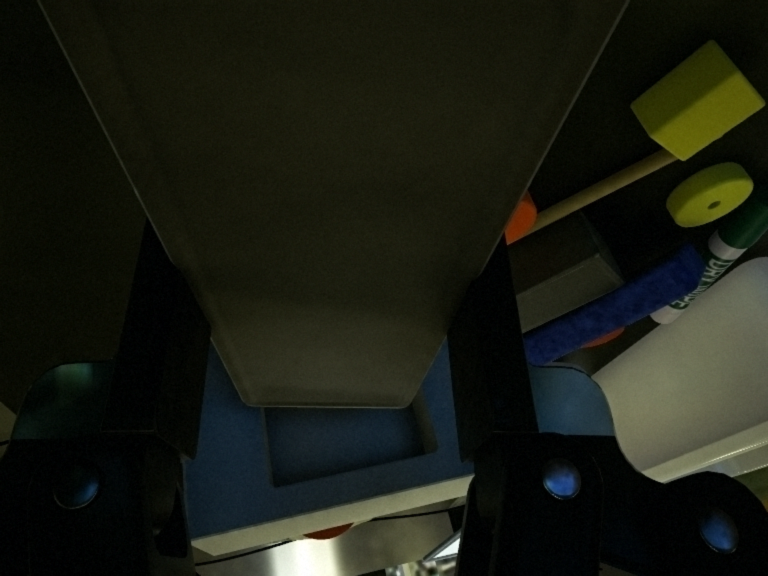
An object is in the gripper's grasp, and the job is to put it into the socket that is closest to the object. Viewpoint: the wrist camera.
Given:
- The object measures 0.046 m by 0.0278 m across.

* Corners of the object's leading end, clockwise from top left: (253, 314), (405, 318), (408, 409), (243, 407)
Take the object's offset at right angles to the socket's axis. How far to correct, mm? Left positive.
-6.3 mm
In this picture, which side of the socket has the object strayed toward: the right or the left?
It has strayed toward the left.
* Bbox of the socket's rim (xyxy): [257, 356, 439, 488]
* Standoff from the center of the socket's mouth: 0.98 cm
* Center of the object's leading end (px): (329, 360)
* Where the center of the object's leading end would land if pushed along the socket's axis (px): (329, 373)
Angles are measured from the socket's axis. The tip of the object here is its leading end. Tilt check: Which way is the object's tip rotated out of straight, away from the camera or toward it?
The tip is rotated 4° away from the camera.
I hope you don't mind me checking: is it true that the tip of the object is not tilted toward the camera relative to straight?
Yes
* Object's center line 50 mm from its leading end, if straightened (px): (331, 266)
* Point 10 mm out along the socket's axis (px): (348, 406)
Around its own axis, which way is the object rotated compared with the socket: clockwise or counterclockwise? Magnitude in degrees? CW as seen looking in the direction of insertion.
Clockwise, 12°
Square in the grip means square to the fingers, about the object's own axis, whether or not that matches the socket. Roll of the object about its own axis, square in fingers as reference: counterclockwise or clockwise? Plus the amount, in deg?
Clockwise, 1°
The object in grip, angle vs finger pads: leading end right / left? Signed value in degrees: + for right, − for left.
0
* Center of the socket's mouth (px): (347, 417)
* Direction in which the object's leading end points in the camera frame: [-0.10, 0.45, 0.89]
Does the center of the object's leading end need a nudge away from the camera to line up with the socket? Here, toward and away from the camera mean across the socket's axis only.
No
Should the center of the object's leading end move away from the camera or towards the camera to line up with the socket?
Towards
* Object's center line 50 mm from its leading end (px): (331, 280)
